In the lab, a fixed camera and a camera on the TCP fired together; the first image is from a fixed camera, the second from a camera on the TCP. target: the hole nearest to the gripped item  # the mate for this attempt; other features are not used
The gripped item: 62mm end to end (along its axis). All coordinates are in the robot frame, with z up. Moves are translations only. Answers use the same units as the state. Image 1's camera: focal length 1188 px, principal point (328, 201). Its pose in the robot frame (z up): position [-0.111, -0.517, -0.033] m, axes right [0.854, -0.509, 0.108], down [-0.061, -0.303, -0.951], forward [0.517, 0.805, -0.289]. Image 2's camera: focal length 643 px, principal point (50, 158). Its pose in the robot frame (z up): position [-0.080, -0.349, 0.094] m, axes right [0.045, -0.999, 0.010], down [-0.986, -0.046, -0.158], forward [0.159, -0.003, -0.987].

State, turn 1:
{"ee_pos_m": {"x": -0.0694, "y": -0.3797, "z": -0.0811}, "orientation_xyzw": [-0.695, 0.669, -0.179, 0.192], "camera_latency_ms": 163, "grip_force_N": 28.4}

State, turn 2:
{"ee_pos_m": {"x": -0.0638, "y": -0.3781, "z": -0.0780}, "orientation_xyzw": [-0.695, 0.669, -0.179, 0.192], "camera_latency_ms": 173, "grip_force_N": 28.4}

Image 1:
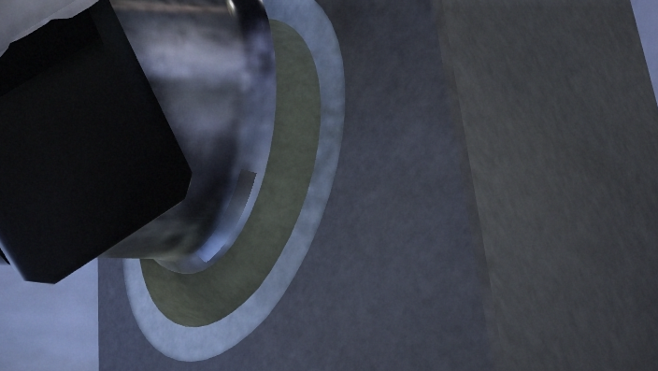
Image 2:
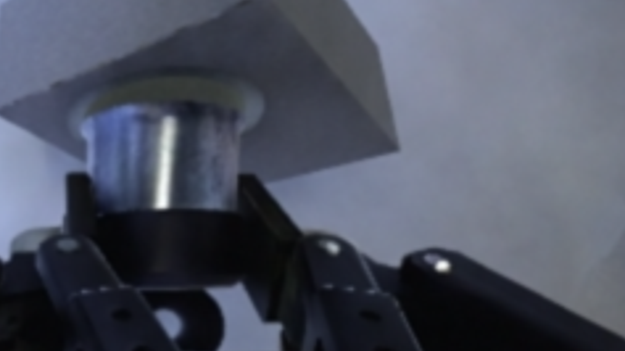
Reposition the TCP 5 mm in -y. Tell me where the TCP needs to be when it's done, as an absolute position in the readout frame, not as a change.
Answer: {"x": -0.0638, "y": -0.3831, "z": -0.0780}

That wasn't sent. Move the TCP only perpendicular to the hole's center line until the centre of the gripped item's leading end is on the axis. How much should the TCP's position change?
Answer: {"x": -0.0016, "y": -0.0015, "z": -0.0057}

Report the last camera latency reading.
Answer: 173 ms
